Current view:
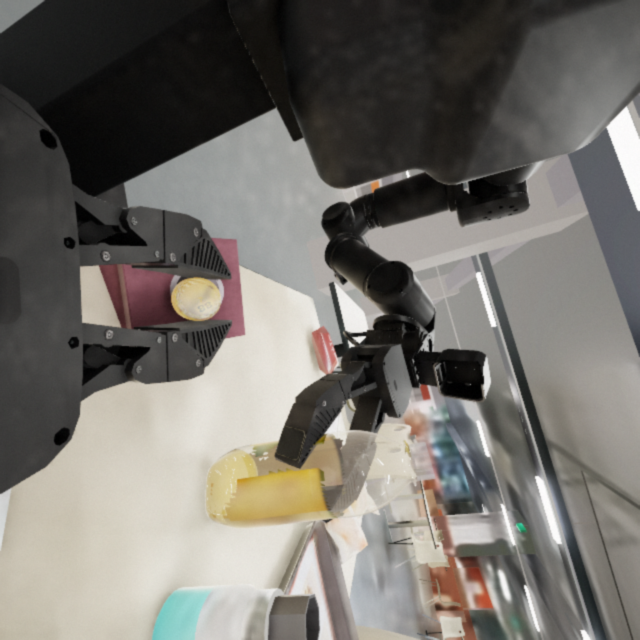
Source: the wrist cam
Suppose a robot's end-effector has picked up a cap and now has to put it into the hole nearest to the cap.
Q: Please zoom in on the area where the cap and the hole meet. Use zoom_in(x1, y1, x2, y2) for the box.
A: zoom_in(110, 240, 230, 360)
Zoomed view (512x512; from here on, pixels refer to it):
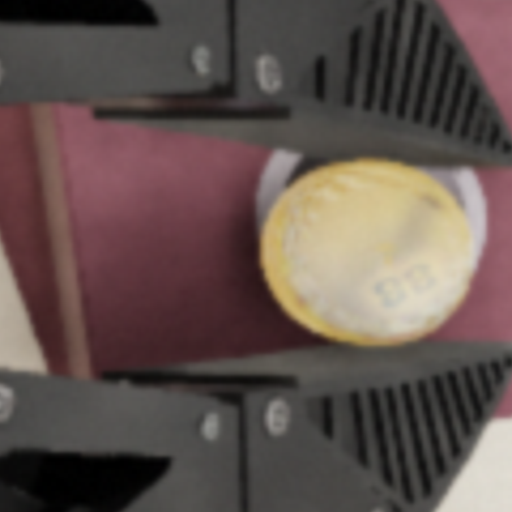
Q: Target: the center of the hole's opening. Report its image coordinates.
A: (378, 217)
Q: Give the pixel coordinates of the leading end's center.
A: (361, 252)
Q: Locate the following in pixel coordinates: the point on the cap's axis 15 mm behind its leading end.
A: (379, 253)
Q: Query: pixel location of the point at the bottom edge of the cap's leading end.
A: (364, 341)
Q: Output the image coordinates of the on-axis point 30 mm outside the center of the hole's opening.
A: (438, 215)
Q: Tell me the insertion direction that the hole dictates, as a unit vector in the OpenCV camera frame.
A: [-0.66, -0.07, 0.75]
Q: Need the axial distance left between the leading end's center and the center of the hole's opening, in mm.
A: 13.0 mm
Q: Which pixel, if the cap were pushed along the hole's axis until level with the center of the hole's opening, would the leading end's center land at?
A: (337, 252)
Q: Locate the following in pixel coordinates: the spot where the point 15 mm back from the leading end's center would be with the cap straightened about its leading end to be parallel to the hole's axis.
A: (390, 253)
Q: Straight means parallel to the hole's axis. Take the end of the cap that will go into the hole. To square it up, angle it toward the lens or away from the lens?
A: Toward the lens
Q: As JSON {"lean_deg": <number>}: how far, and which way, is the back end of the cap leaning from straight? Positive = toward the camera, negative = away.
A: {"lean_deg": 6}
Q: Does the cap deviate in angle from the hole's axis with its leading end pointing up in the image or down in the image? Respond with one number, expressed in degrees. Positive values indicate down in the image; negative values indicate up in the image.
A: 0
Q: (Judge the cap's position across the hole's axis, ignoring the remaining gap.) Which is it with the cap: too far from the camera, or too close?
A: Too close to the camera, 7.3 mm.
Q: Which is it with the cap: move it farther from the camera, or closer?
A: Move it farther from the camera, 7.3 mm.
